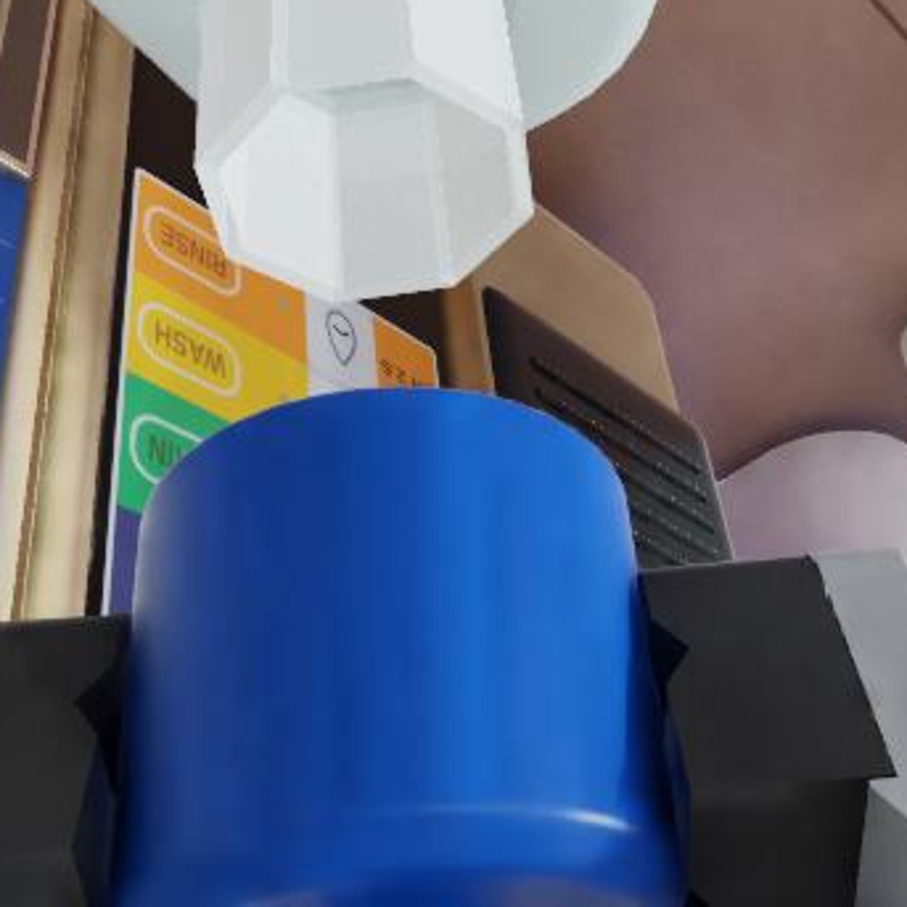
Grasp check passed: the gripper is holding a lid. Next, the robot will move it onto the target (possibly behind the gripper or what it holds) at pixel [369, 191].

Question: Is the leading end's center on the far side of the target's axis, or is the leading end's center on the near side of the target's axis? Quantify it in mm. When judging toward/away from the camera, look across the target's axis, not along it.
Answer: 5.5 mm to the far side
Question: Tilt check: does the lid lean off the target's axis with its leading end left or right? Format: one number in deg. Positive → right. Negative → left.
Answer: 1
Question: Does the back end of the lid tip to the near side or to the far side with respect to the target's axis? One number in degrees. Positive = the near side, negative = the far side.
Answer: -1
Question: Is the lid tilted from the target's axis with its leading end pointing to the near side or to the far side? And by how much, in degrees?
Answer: 1 degree to the near side
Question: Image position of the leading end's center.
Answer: (387, 524)
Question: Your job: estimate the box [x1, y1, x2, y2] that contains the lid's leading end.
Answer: [141, 379, 624, 639]
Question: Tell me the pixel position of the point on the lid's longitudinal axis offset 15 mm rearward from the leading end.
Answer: (397, 767)
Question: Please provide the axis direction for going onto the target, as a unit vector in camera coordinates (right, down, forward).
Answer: [-0.12, -0.72, 0.68]
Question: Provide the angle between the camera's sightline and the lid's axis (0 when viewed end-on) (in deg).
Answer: 58
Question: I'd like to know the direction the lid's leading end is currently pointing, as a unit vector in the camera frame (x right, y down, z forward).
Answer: [-0.10, -0.73, 0.68]
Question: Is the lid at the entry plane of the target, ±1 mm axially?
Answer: No
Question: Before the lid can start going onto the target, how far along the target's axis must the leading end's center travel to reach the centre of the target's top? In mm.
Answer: 23.2 mm
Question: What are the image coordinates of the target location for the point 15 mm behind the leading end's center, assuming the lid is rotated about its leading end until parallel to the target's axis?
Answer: (402, 765)
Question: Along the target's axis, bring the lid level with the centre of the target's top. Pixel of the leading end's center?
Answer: (370, 246)
